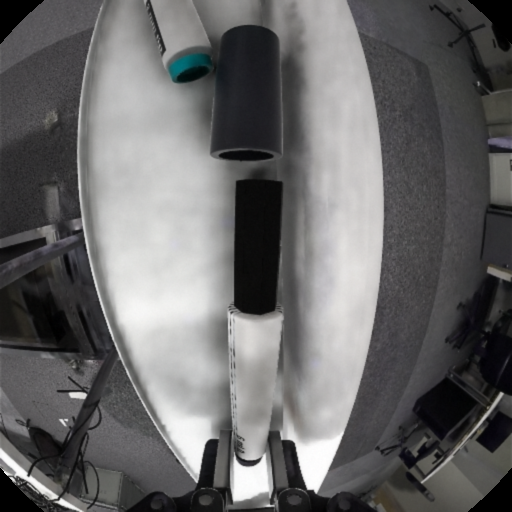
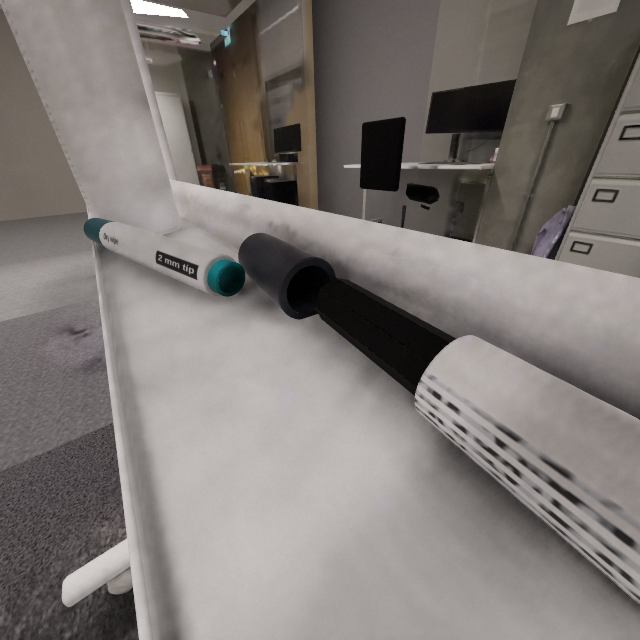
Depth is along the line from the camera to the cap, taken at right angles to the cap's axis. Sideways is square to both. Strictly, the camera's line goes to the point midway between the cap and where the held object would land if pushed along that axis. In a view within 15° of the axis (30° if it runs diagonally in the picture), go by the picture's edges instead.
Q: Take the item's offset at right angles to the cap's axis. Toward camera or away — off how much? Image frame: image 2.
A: 4.2 mm away from the camera.
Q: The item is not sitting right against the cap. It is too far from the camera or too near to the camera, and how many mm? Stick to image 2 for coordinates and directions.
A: Too far from the camera, by 4.2 mm.
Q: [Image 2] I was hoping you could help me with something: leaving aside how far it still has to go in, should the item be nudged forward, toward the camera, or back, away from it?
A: forward
